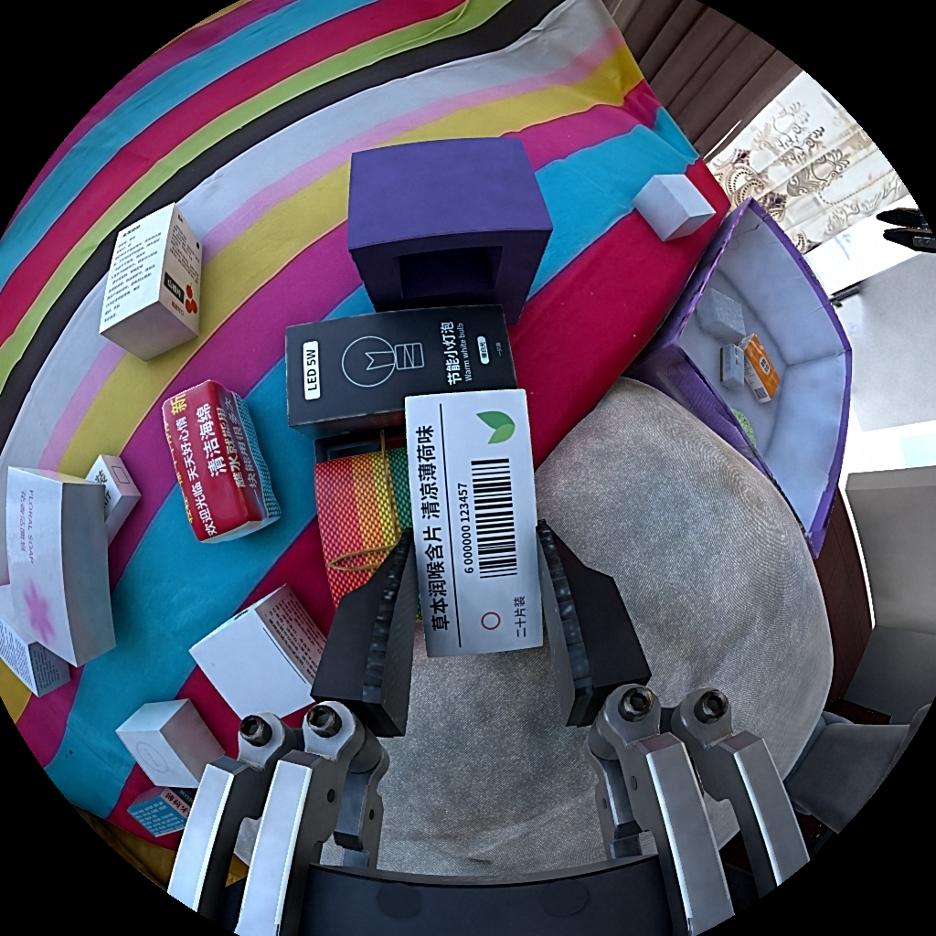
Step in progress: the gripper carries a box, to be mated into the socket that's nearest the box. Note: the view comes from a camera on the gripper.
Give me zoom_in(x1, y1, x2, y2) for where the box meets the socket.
zoom_in(130, 140, 690, 700)
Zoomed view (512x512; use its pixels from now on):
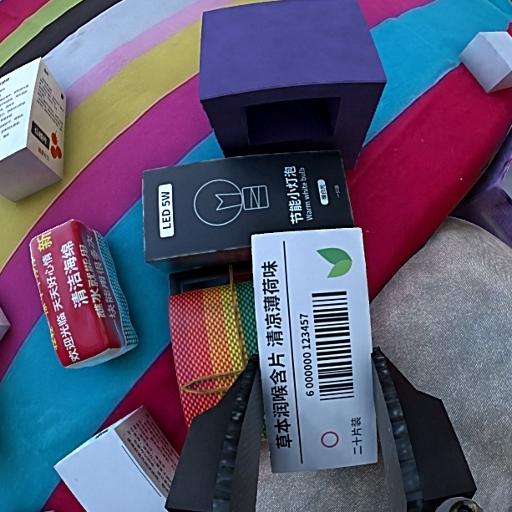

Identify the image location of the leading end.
[305, 239]

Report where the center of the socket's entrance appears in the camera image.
[290, 122]

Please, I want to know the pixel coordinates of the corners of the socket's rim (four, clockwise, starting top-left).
[237, 107], [341, 96], [333, 136], [248, 146]

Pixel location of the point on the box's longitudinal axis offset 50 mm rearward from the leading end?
[317, 389]

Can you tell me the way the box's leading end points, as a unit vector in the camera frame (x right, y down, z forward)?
[-0.08, -0.99, 0.06]

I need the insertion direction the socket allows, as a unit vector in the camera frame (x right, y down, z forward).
[-0.13, -0.99, 0.05]

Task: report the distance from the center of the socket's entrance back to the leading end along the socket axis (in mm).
46.8 mm

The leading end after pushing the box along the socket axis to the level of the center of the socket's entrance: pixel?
[289, 123]

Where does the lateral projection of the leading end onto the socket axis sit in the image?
[307, 239]

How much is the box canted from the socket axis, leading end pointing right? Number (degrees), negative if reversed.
3

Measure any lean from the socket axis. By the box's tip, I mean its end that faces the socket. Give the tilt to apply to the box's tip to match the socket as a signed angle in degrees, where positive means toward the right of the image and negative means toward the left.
-3°

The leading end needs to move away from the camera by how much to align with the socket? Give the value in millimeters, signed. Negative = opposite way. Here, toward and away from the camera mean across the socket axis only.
-0.5

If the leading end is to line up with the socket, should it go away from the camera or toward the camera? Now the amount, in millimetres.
toward, 0.5 mm

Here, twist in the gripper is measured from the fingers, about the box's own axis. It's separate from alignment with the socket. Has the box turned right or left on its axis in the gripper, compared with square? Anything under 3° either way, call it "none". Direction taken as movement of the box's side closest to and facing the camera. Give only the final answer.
right

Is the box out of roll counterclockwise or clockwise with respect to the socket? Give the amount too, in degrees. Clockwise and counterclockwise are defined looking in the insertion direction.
clockwise, 1°

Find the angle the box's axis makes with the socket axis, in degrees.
3°
